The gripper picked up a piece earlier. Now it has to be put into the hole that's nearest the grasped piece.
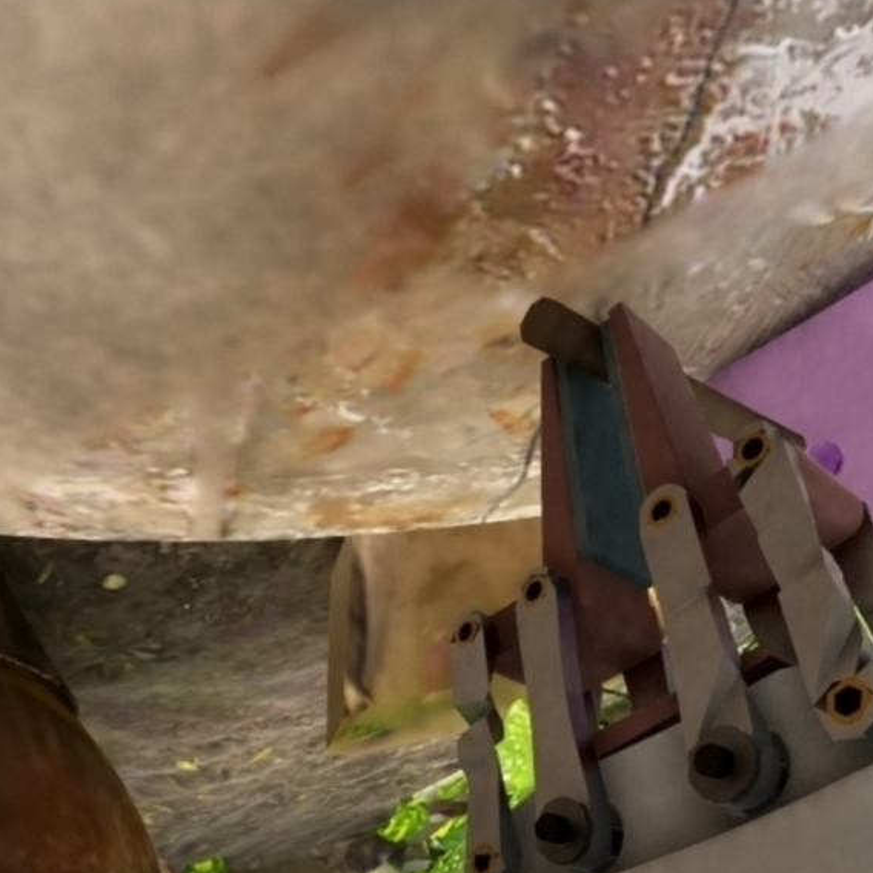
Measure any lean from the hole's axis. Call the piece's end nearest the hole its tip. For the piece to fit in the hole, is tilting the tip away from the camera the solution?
Yes
